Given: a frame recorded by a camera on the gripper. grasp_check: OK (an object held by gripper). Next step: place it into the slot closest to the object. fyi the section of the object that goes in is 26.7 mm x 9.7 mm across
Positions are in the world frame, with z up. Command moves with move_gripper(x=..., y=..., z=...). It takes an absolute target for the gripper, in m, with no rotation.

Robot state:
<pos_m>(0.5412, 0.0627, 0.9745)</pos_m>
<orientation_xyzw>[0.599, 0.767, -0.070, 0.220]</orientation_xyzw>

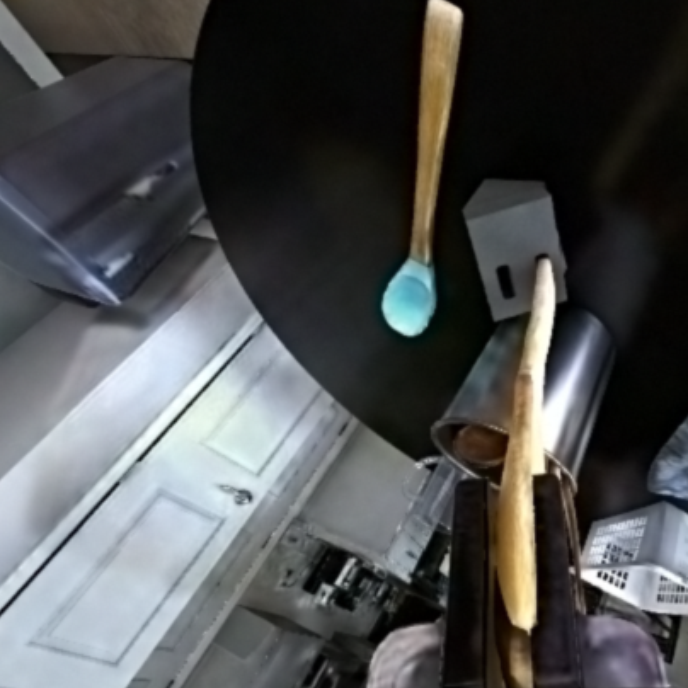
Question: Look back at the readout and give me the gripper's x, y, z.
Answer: (0.5412, 0.0627, 0.9745)
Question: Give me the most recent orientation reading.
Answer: [0.599, 0.767, -0.070, 0.220]
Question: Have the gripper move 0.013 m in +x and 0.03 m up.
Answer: move_gripper(x=0.5542, y=0.0627, z=1.0045)
